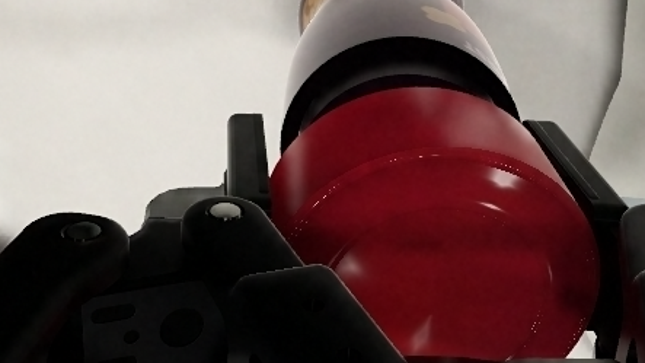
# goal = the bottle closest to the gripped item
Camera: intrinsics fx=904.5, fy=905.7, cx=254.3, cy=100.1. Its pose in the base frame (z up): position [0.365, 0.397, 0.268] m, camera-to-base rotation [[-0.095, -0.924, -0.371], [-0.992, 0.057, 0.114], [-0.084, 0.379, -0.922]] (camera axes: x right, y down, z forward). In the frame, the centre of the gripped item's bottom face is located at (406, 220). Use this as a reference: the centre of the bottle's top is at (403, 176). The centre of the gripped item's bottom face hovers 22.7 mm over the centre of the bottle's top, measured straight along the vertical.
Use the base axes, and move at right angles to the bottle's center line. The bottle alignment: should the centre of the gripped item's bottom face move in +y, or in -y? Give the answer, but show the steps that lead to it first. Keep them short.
Move right ≈ 0.6 mm, along [0.09, -1.00, 0.00]
Move away from the camera ≈ 3.3 mm, along [-1.00, -0.09, 0.00]
y: 0.6 × -1.0 + 3.3 × -0.09 = -0.9 mm
=> -y
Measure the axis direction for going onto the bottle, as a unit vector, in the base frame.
[0.00, 0.00, -1.00]
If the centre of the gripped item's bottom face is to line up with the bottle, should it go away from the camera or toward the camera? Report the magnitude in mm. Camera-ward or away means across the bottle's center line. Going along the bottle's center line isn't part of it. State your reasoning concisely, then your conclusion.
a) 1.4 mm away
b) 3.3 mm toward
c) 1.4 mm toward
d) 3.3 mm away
Leading end at (406, 220), bottle at (403, 176)
Gap along the axis ≈ 22.7 mm
Pushed straight on, it lands at (398, 161)
Its miss has a component of 15.6 px toward the camera
Scale that way ≈ 4.68 px/mm
Offset = 15.6 / 4.68 = 3.3 mm
=> d
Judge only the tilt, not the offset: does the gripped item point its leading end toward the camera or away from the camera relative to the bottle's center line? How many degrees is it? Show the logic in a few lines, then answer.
Leading end at (406, 220)
20 mm back along its center line: (429, 294)
If it were straight, that would be at (416, 288)
The difference has a component of 7.5 px away from the camera
At about 5.73 px/mm, that's 7.5 / 5.73 = 1.3 mm
Its tail end leans asin(1.3 / 20) = 4° that way, so its leading end points toward the camera
=> toward, 4°
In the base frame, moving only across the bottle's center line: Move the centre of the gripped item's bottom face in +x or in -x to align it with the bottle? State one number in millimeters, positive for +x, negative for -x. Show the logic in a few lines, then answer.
Move right ≈ 0.6 mm, along [0.09, -1.00, 0.00]
Move away from the camera ≈ 3.3 mm, along [-1.00, -0.09, 0.00]
x: 0.6 × 0.09 + 3.3 × -1.0 = -3.2 mm
=> -3.2
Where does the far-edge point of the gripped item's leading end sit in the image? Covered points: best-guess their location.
(423, 336)
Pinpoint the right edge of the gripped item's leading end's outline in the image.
(555, 194)
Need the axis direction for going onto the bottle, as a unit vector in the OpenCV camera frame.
[0.08, -0.38, 0.92]
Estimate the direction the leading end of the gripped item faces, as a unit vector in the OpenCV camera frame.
[-0.02, -0.42, 0.91]
